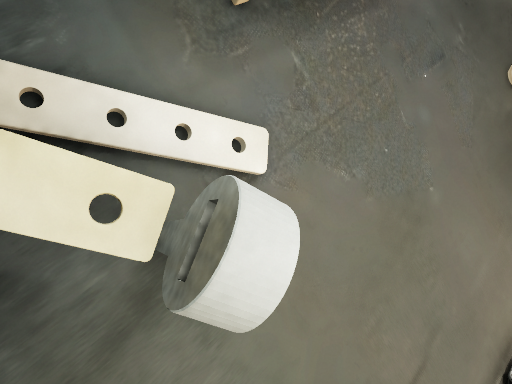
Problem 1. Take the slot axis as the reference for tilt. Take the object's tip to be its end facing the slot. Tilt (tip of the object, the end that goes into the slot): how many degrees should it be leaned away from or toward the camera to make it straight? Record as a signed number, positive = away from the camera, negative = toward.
5°
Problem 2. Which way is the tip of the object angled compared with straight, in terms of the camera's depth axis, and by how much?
Toward the camera, 5°
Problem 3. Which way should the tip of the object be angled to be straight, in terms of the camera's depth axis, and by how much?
Away from the camera, 5°
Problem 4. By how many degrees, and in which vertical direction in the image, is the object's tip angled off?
8° up
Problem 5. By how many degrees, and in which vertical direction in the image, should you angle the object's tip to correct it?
8° down
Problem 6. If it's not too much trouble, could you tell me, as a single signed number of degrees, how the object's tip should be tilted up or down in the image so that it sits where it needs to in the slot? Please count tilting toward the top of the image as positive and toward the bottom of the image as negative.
-8°
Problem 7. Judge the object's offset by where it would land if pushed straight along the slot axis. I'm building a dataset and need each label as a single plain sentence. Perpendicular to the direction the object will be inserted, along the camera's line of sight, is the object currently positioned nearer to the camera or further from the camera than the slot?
It is positioned further from the camera.
